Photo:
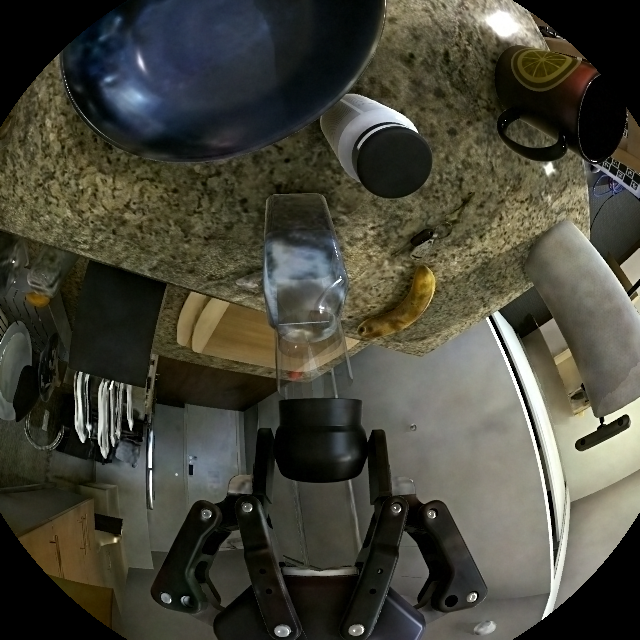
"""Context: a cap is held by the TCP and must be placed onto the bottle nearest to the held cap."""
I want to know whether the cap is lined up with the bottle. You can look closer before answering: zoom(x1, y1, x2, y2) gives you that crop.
zoom(210, 330, 390, 510)
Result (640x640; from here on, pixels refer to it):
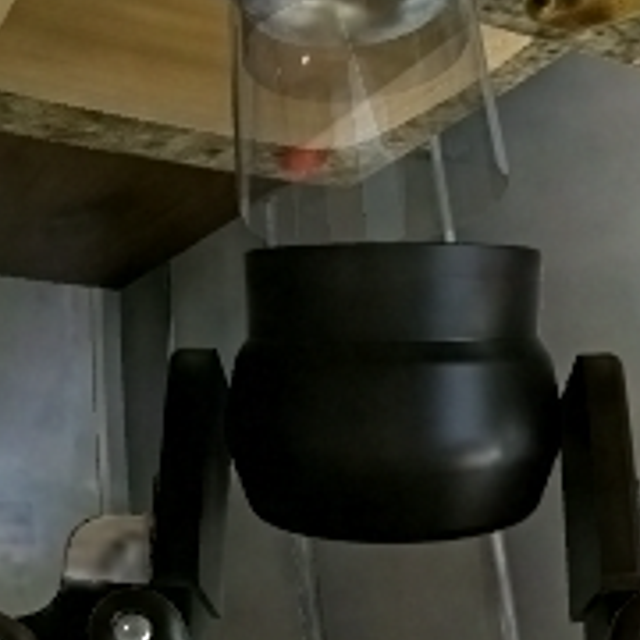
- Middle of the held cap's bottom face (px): [393, 256]
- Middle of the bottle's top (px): [376, 211]
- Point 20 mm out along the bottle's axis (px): [392, 330]
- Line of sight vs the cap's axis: 85°
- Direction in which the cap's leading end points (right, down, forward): [0.00, -0.92, 0.39]
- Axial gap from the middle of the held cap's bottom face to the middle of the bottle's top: 8 mm
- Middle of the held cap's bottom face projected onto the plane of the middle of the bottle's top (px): [387, 211]
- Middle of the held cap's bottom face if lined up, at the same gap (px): [382, 256]
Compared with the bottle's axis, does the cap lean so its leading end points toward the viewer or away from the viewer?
Toward
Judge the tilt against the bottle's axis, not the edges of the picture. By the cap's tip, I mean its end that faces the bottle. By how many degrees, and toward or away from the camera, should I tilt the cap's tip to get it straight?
11 degrees, away from the camera.
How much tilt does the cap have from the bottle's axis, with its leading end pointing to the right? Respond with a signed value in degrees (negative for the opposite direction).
+7
